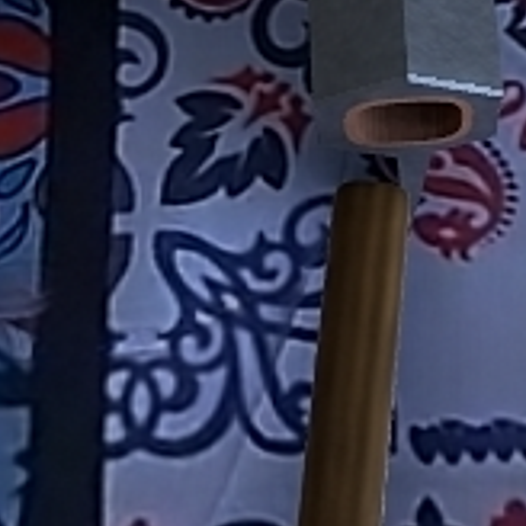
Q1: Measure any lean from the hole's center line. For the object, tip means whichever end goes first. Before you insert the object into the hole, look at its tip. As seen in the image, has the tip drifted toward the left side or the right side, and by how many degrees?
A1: The right side, 8.4 degrees
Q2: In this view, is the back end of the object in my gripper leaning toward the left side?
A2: Yes
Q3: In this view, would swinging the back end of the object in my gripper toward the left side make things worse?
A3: Yes
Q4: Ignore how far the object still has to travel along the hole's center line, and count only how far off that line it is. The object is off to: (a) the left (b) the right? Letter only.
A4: a
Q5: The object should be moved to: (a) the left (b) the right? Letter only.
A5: b
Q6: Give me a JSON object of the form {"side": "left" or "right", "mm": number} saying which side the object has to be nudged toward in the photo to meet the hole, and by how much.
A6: {"side": "right", "mm": 3.6}
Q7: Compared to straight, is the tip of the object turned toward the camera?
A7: No
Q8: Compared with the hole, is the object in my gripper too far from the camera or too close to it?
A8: It's too far from the camera.
